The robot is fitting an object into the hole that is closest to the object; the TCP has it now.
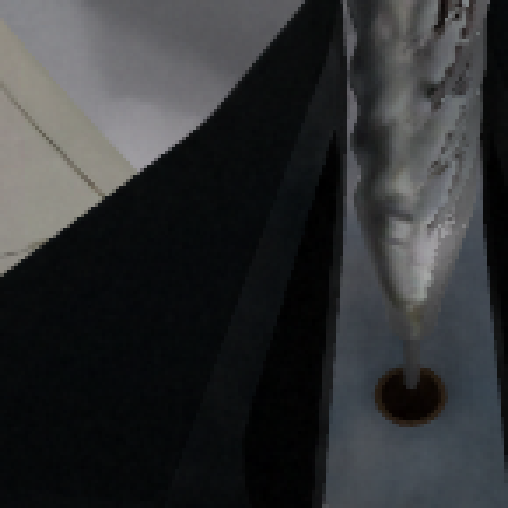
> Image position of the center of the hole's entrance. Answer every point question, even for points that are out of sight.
(410, 395)
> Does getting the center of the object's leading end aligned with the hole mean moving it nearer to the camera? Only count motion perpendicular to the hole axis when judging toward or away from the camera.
Yes
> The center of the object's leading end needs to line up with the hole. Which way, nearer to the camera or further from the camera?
Nearer
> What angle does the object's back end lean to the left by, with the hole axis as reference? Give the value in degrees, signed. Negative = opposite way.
-0.1
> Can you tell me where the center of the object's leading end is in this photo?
(411, 382)
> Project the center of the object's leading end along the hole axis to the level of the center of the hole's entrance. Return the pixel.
(411, 384)
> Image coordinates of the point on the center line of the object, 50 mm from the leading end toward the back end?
(413, 174)
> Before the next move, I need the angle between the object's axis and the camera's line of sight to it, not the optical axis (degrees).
28.0°
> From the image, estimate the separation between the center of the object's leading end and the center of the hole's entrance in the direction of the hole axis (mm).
0.7 mm
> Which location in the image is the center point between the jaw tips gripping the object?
(412, 35)
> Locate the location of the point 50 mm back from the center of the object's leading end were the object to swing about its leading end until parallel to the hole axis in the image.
(412, 174)
